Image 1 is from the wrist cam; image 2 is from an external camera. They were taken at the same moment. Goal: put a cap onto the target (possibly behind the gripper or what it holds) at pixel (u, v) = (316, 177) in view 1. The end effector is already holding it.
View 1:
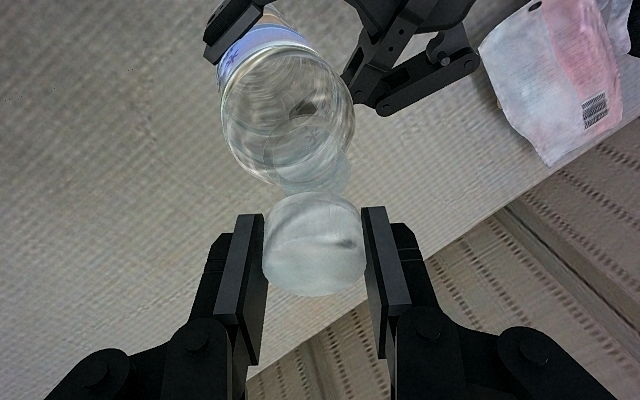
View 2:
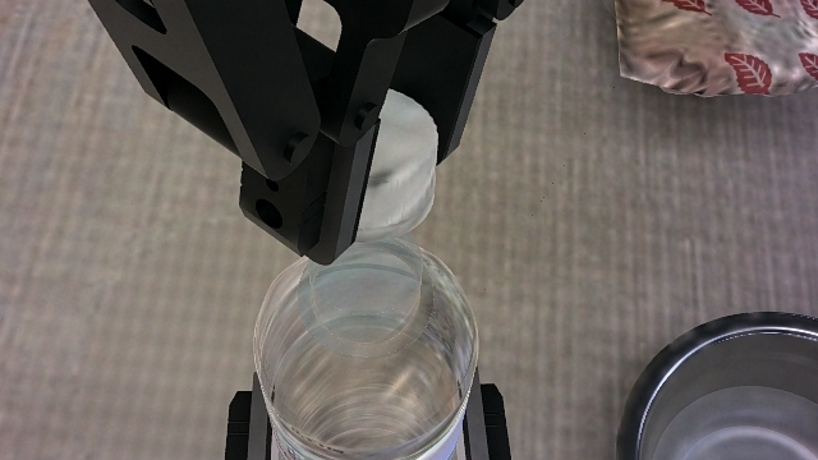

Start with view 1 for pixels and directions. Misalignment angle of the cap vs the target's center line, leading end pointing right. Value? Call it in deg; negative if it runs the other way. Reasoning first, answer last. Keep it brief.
Leading end at (313, 226)
10 mm back along its center line: (314, 252)
If it were straight, that would be at (321, 248)
The difference has a component of 8.5 px left
At about 3.41 px/mm, that's 8.5 / 3.41 = 2.5 mm
Its tail end leans asin(2.5 / 10) = 14° that way, so its leading end points right
So: 14

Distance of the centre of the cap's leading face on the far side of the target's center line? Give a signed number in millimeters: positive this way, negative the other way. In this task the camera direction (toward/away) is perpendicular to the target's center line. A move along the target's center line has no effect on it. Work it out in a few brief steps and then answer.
View 1: leading end at (313, 226), target at (316, 177)
View 2: leading end at (360, 189), target at (365, 263)
Let g be the gap along the axis, d the offset away from view 1's camera, and s the offset to the right in view 1
s ≈ -7.2 mm
In view 1 it looks 13.4 mm out along the axis: 0.58 g + 0.81 d + 0.04 s = 13.4
In view 2 it looks -1.2 mm across the axis (right is positive): -0.91 d - 0.4 s = -1.2
Solving: g = 17.3 mm, d = 4.5 mm
So: 4.5

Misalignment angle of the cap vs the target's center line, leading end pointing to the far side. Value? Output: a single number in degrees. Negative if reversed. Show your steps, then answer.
Leading end at (313, 226)
10 mm back along its center line: (314, 252)
If it were straight, that would be at (321, 248)
The difference has a component of 2.1 px to the far side
At about 2.39 px/mm, that's 2.1 / 2.39 = 0.9 mm
Its tail end leans asin(0.9 / 10) = 5° that way, so its leading end points to the near side
So: -5
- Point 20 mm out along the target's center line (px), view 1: (333, 213)
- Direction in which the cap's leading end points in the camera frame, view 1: [-0.05, -0.72, 0.70]
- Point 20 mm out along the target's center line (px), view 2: (365, 218)
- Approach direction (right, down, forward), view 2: [-0.04, 0.48, 0.88]
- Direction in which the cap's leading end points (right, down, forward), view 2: [-0.05, 0.69, 0.72]
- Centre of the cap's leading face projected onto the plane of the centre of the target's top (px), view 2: (360, 229)
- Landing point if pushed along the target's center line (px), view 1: (301, 195)
